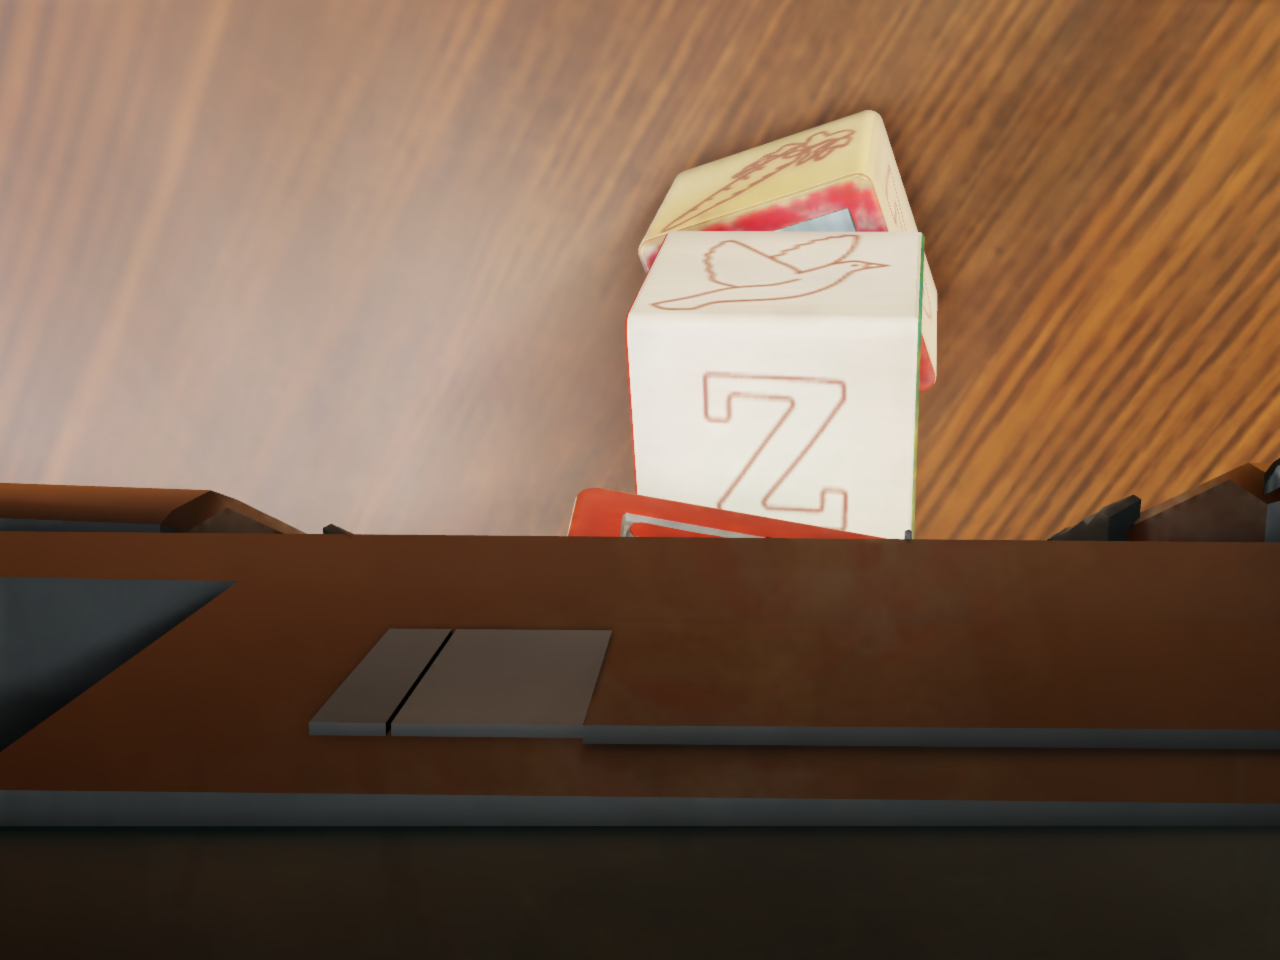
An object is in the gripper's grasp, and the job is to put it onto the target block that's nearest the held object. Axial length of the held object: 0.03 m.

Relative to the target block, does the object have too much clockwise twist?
Yes.

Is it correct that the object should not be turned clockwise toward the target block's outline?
Yes

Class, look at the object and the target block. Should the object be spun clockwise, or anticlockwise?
anticlockwise

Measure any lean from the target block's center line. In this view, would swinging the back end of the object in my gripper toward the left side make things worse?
No

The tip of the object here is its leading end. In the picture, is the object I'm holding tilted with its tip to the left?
Yes

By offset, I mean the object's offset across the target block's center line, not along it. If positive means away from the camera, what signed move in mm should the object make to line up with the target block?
-3.0 mm

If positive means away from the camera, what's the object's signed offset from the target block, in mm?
+3.0 mm

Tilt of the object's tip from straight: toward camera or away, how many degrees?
Away, 5°

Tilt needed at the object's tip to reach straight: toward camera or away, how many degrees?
Toward, 5°

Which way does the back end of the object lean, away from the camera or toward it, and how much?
Toward the camera, 5 degrees.
